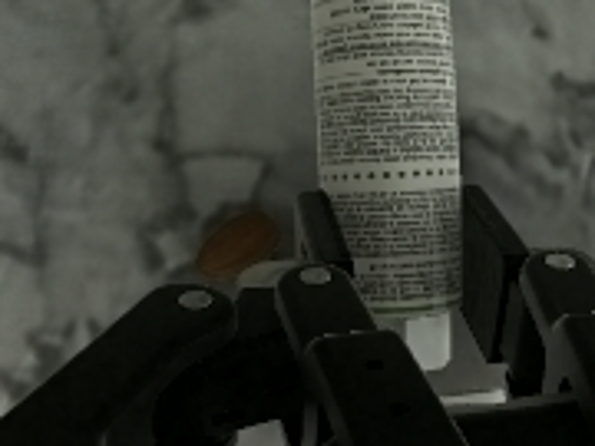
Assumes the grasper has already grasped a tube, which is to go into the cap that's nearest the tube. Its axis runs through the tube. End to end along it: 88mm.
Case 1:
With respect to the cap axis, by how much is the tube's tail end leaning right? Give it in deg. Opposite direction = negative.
3

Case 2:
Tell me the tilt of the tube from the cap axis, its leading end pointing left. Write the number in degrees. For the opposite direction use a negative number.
3

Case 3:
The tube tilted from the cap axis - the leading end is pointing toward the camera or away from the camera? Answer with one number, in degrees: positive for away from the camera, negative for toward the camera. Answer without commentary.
13

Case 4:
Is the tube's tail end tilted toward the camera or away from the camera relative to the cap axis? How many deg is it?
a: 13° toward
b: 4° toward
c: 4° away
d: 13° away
a

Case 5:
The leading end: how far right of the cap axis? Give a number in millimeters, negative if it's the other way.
-9.0

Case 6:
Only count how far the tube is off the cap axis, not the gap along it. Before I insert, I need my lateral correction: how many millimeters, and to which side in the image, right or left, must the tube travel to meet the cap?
9.0 mm, right

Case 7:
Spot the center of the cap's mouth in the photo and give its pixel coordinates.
x=439, y=394

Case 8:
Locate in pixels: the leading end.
x=394, y=362

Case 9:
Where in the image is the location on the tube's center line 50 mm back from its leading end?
x=387, y=120

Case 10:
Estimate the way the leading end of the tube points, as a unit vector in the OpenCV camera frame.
[0.03, 0.99, -0.09]

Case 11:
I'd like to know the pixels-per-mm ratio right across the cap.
4.8

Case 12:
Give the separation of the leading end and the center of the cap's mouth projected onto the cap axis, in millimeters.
7.7 mm

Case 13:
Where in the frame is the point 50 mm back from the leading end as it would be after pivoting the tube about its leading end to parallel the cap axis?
x=377, y=130

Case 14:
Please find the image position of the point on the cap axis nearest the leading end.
x=437, y=358

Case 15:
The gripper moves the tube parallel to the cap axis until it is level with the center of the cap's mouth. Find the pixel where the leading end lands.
x=396, y=398
